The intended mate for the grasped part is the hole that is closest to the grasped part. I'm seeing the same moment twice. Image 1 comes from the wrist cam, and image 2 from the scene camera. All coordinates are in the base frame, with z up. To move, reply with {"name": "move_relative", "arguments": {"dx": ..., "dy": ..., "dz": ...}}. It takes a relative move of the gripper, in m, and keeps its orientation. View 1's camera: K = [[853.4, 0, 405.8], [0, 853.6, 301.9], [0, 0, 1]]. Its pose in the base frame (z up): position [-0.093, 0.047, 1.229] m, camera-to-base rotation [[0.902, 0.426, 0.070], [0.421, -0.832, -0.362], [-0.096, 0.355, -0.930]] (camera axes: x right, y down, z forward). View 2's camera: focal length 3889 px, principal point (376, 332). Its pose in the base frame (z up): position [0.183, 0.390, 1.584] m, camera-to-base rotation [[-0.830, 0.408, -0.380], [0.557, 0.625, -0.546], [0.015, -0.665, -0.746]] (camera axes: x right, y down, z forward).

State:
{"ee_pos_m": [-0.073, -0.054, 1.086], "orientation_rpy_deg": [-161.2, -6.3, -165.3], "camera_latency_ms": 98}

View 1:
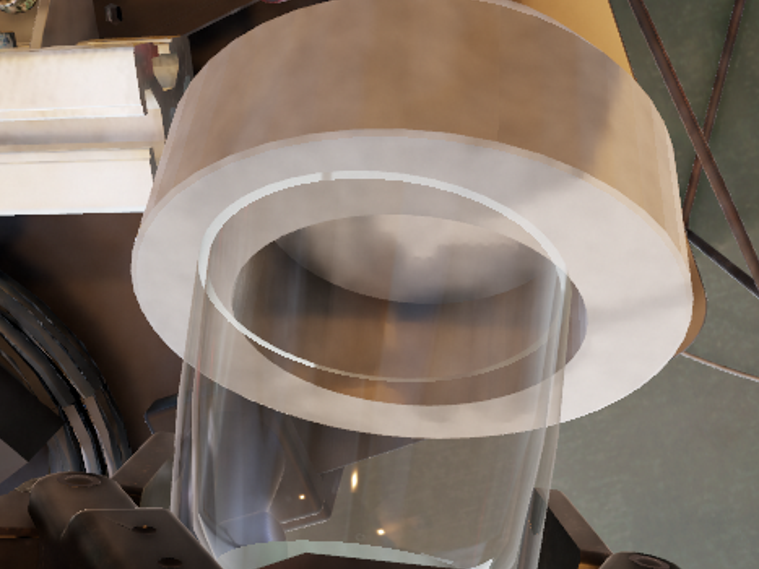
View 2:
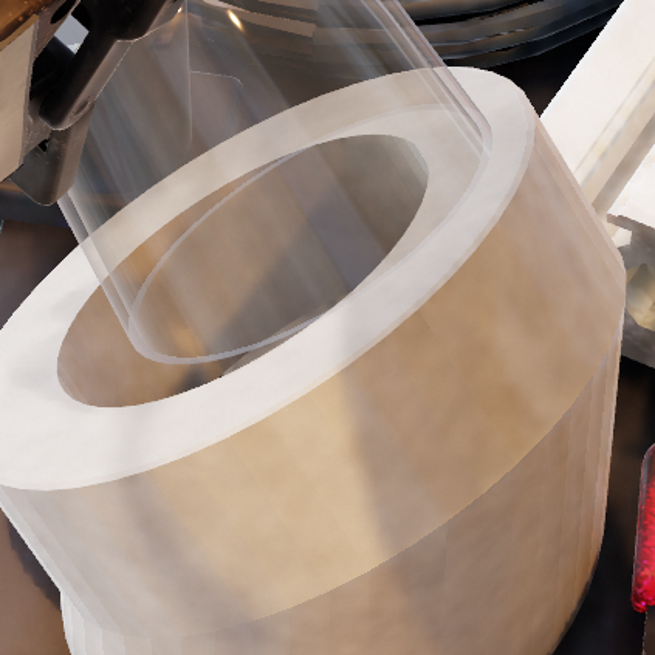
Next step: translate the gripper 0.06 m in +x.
{"name": "move_relative", "arguments": {"dx": 0.060, "dy": 0.000, "dz": 0.000}}

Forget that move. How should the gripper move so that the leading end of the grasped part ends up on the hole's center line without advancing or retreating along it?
{"name": "move_relative", "arguments": {"dx": 0.010, "dy": -0.012, "dz": -0.011}}
